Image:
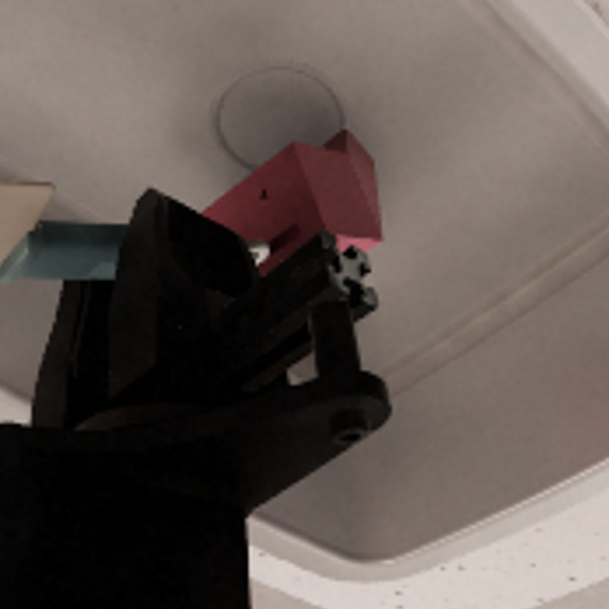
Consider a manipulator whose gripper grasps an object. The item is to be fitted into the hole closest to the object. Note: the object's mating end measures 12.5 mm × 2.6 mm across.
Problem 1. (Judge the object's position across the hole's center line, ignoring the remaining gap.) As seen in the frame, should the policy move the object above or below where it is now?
Above

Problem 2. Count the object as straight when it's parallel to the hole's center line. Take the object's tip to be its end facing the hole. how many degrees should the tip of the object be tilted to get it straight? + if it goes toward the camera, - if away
+2°

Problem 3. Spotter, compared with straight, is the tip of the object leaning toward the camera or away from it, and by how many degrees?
Away from the camera, 2°

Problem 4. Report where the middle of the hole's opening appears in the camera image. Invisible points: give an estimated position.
[280, 241]

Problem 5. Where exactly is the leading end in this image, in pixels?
[261, 257]

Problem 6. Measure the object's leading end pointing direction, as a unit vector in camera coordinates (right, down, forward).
[0.78, 0.01, 0.63]

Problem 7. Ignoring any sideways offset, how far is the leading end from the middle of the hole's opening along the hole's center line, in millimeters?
6.4 mm

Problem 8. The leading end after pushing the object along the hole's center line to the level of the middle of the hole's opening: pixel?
[278, 258]

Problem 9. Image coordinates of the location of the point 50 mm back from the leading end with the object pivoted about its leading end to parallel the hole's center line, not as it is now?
[95, 244]
